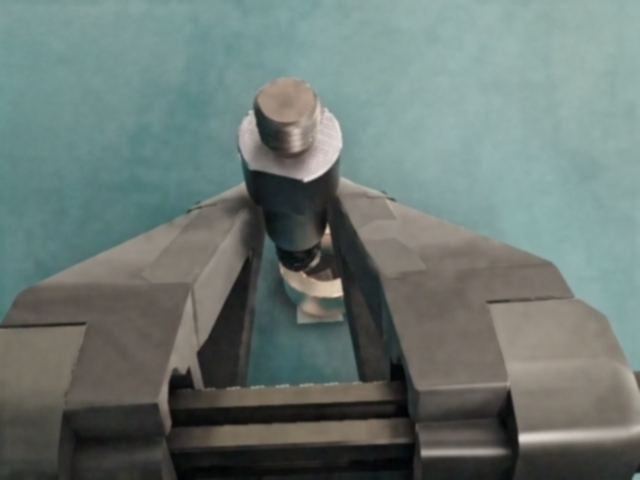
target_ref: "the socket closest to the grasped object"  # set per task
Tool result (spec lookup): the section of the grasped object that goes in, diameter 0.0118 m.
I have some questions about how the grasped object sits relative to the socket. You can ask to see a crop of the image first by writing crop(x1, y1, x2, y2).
crop(170, 120, 400, 350)
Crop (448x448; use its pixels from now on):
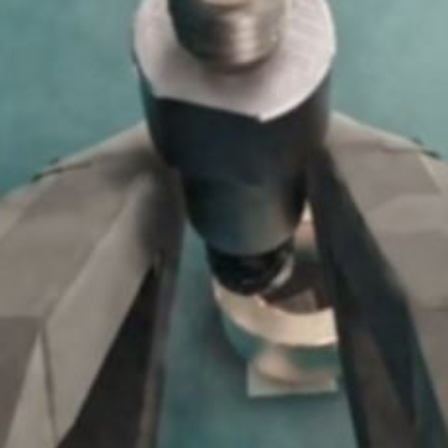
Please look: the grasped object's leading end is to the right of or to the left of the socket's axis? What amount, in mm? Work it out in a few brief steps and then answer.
Leading end at [251, 261], socket at [303, 266]
Gap along the axis ≈ 3.3 mm
Pushed straight in, it lands at [254, 275]
Its miss has a component of 49.9 px to the left
Scale that way ≈ 7.24 px/mm
Offset = 49.9 / 7.24 = 6.9 mm
Answer: left, 6.9 mm
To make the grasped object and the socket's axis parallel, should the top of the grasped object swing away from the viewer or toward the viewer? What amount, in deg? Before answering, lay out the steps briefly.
If it were straight, the grasped object would be seen about 34° from end-on
It's seen about 24° from end-on
Its top leans 34 - 24 = 10° toward the viewer, so its leading end points away from the viewer
Answer: away, 10 degrees
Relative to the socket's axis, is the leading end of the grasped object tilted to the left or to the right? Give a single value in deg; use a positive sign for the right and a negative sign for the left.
-3
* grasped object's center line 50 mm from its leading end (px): [235, 63]
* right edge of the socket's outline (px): [358, 258]
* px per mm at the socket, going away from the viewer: 6.0
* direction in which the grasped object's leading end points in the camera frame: [0.00, 0.42, 0.91]
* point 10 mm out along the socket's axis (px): [298, 225]
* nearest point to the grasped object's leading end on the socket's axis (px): [301, 253]
